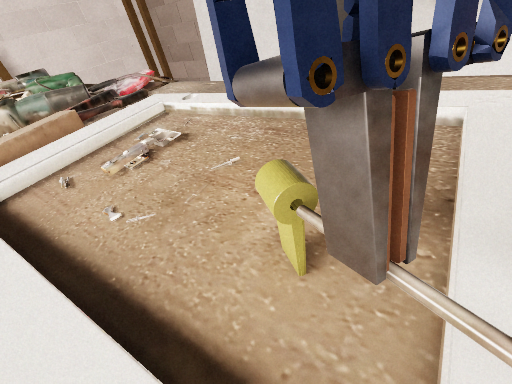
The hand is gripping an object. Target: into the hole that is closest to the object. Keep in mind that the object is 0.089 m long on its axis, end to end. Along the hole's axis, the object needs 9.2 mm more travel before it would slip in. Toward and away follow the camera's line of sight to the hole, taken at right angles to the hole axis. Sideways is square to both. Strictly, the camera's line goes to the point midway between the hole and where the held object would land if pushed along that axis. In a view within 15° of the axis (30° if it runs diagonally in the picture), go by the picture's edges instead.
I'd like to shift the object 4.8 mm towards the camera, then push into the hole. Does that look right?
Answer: No. That move goes the wrong way. Swing the object's tail end 13° left, pivoting on its leading end. Shift the object 4.8 mm away from the camera. Then slide it straight in.
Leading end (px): (300, 210)
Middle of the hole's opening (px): (296, 204)
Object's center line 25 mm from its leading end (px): (340, 236)
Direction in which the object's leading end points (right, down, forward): [-0.49, -0.37, 0.79]
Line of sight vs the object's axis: 48°
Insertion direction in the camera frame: [-0.33, -0.51, 0.79]
